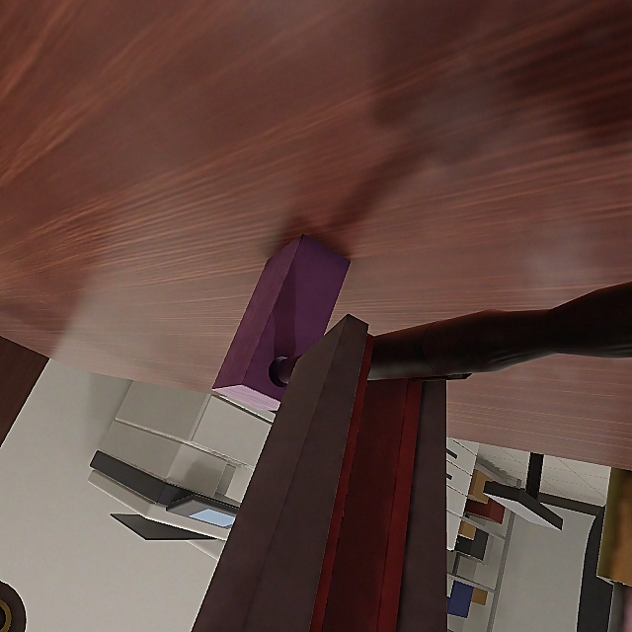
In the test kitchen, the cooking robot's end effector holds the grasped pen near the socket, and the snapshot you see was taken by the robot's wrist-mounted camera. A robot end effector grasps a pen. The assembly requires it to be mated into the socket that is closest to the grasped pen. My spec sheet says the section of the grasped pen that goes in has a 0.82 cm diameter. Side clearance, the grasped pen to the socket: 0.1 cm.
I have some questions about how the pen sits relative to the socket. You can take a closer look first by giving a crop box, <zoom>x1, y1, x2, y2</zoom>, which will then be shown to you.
<zoom>240, 320, 340, 420</zoom>
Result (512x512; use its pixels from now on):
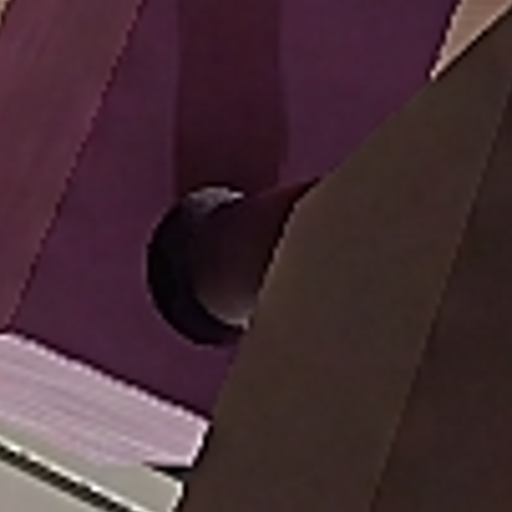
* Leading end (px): [244, 262]
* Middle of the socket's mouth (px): [219, 268]
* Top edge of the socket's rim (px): [206, 190]
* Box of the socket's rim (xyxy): [146, 189, 291, 347]
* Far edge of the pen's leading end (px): [305, 251]
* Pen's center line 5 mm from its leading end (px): [268, 258]
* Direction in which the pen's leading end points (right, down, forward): [-0.34, 0.15, 0.93]
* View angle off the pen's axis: 17°
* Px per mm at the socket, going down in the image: 15.6
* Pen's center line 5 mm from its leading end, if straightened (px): [277, 256]
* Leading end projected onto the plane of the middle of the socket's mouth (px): [223, 266]

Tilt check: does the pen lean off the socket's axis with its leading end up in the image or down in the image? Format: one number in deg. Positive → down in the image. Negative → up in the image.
-1

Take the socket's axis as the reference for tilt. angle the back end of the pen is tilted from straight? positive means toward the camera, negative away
+6°
